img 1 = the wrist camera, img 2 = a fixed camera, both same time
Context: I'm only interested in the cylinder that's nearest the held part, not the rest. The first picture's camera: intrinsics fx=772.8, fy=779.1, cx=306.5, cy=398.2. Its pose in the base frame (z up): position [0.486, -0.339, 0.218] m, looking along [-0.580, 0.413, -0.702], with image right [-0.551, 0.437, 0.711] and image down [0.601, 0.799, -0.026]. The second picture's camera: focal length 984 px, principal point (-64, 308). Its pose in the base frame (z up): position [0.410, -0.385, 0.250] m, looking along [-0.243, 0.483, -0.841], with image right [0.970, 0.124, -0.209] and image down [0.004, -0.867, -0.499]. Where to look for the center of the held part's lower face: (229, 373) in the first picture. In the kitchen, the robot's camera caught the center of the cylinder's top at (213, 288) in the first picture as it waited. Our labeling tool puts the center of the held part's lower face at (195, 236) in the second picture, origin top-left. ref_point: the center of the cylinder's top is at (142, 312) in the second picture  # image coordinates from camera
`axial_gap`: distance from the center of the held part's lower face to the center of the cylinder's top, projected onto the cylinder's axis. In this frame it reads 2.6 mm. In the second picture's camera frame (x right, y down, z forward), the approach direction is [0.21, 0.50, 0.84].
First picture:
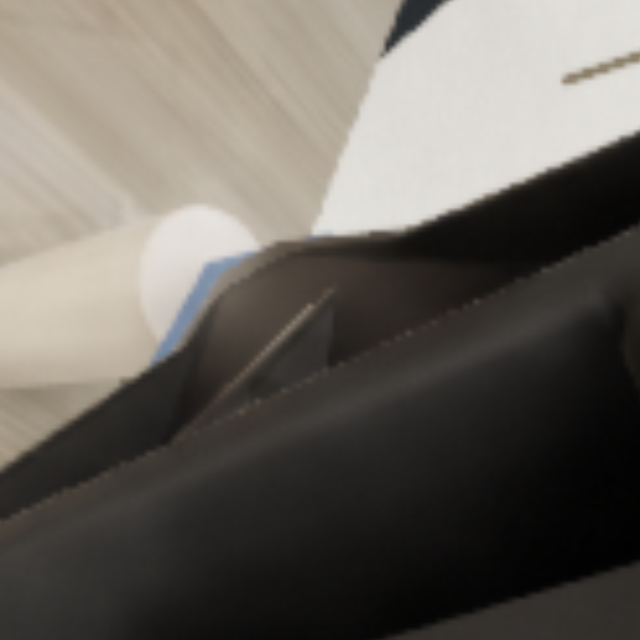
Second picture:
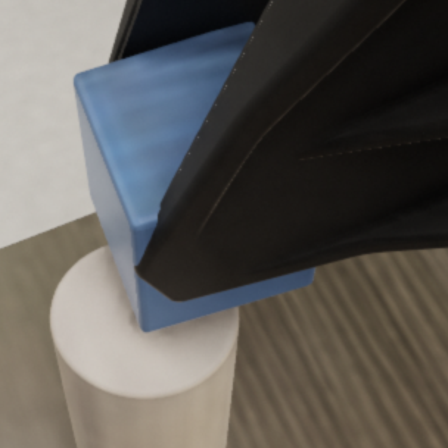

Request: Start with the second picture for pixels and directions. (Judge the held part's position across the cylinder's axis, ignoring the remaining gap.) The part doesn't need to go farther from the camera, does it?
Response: No, it doesn't.
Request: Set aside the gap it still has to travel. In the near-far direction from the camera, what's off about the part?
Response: It's too far from the camera.
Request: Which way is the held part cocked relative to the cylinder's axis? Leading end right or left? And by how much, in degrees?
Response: 1° right
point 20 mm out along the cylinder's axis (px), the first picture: (292, 272)
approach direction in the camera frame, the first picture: [-0.71, 0.03, 0.70]
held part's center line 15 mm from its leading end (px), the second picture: (194, 179)
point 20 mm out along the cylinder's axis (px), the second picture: (137, 243)
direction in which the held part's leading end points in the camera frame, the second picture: [0.22, 0.50, 0.83]
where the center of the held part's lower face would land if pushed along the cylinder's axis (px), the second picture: (195, 245)
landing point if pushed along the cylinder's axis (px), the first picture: (220, 374)
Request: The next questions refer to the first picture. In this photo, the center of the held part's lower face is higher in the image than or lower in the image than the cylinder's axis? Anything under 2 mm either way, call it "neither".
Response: lower
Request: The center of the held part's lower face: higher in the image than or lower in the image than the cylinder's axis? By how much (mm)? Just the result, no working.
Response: 15 mm lower
